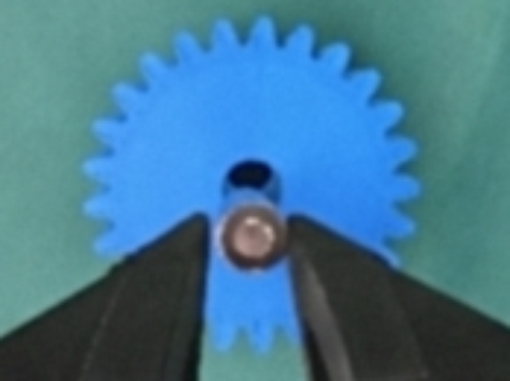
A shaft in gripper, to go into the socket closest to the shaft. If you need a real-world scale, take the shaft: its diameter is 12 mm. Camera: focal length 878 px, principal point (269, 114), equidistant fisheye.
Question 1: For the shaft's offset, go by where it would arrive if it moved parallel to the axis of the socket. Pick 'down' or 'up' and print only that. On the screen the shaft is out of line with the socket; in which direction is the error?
down

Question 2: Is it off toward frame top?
No

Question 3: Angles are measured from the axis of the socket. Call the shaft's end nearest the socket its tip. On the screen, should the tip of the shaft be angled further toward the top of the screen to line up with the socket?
Yes

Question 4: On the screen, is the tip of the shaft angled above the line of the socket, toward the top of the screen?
No

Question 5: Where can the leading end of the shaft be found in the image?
(244, 215)

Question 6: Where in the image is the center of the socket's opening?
(252, 188)

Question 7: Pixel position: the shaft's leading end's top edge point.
(244, 188)

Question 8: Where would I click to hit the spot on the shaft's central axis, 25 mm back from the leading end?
(248, 225)

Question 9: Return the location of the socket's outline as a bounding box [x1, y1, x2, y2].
[223, 160, 280, 217]

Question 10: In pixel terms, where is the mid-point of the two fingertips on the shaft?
(248, 227)

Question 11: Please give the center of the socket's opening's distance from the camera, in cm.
20.9 cm

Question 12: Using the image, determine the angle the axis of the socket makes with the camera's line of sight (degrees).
7.2

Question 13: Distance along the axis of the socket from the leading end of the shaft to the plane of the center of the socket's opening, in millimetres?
Can't tell exactly from nearly end-on: roughly 4 to 26 mm. A side view would help.

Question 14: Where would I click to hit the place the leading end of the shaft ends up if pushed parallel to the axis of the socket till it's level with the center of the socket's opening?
(244, 204)
